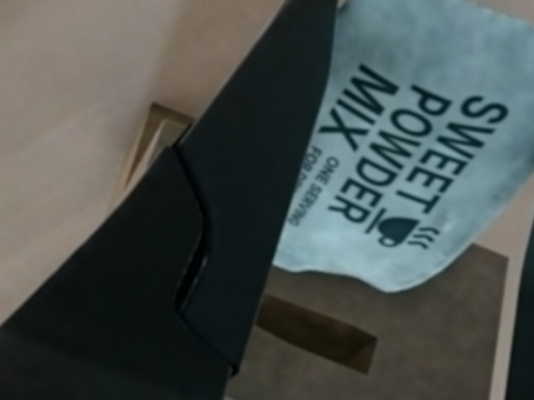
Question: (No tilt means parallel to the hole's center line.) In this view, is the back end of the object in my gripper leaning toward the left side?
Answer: No
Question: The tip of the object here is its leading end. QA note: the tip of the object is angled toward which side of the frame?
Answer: Left
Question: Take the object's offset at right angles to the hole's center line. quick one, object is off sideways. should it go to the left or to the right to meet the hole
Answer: to the right
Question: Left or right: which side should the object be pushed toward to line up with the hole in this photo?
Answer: right
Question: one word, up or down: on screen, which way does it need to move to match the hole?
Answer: down
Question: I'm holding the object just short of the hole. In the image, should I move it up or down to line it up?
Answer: down
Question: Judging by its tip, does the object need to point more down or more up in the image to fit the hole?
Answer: up
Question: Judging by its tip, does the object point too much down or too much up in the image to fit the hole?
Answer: down
